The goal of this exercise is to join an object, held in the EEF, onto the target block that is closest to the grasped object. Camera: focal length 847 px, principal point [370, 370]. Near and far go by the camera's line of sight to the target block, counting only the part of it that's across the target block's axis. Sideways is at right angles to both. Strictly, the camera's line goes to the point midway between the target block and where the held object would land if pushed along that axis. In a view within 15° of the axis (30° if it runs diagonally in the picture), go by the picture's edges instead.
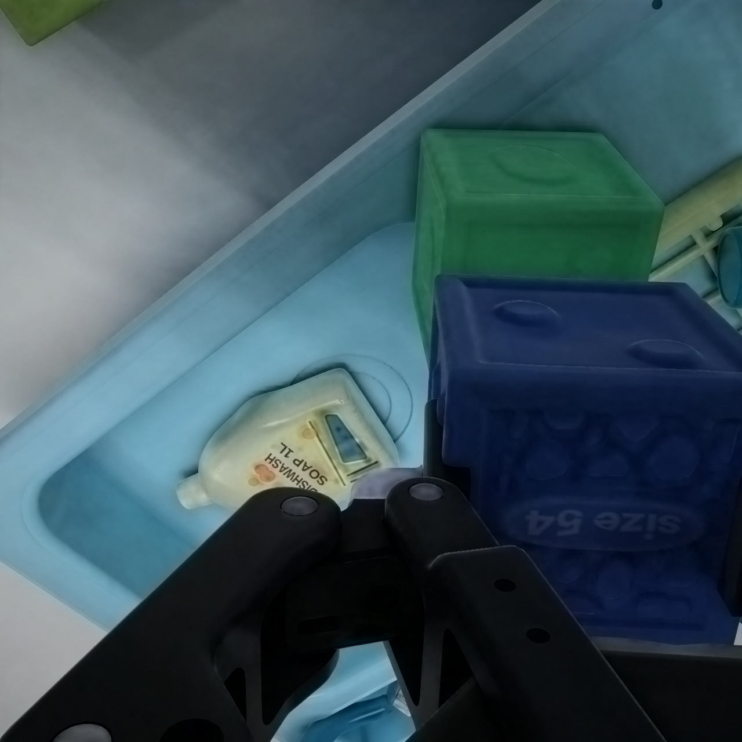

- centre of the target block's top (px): [542, 302]
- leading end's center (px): [547, 390]
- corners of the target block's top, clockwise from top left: [448, 200], [669, 203], [624, 388], [429, 389]
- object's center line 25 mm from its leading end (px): [567, 444]
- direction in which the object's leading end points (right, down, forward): [0.04, -0.40, 0.92]
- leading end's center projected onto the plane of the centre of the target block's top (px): [514, 311]
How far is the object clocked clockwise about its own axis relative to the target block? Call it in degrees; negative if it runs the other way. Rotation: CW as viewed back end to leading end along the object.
-1
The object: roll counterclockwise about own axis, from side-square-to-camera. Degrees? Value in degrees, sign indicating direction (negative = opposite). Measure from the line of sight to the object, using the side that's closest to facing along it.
-24
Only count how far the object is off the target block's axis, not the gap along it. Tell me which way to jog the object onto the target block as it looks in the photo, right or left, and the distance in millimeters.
Right, 7.6 millimeters
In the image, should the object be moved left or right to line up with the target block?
Right
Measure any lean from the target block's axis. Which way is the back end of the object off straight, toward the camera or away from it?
Toward the camera, by 11°.
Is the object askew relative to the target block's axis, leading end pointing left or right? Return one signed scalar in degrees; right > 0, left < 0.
1
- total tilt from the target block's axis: 11°
